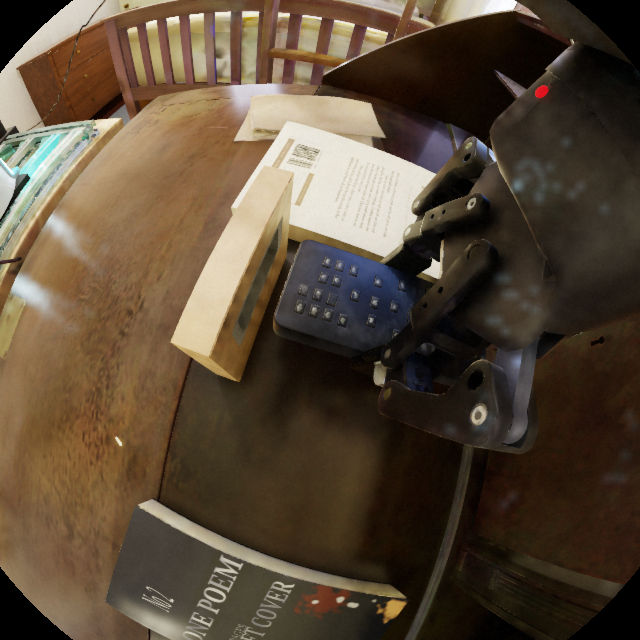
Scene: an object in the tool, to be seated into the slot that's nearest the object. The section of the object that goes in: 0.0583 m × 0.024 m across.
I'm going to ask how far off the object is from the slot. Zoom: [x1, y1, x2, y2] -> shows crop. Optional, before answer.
[230, 130, 480, 380]
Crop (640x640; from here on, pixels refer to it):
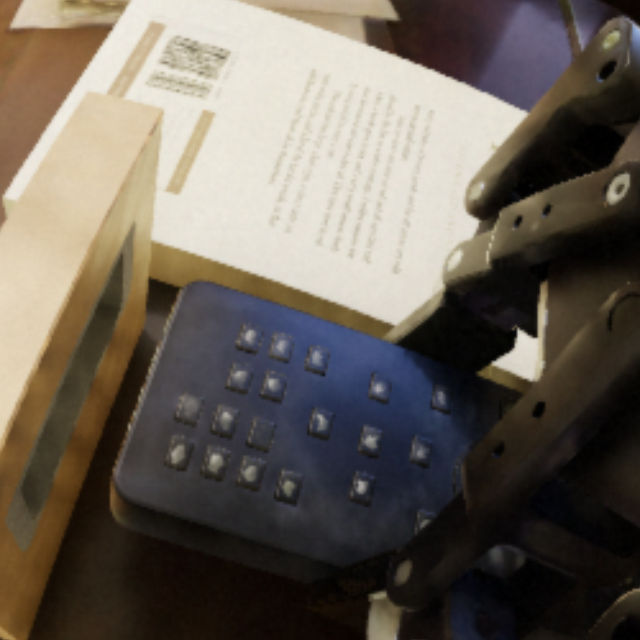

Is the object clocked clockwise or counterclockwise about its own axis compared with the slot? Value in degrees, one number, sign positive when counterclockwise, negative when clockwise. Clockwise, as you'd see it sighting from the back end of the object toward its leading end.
-1

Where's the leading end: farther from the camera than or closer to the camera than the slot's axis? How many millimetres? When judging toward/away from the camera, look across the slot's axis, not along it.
Unclear from this view: somewhere between 4.0 mm farther and 16.0 mm farther. A closer look or another angle would help.
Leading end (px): [144, 396]
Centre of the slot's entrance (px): [77, 384]
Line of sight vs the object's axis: 85 degrees
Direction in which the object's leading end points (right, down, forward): [-0.95, -0.30, -0.07]
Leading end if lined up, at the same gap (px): [136, 402]
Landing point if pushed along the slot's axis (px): [88, 379]
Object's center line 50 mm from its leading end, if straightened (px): [350, 462]
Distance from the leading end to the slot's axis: 10.9 mm
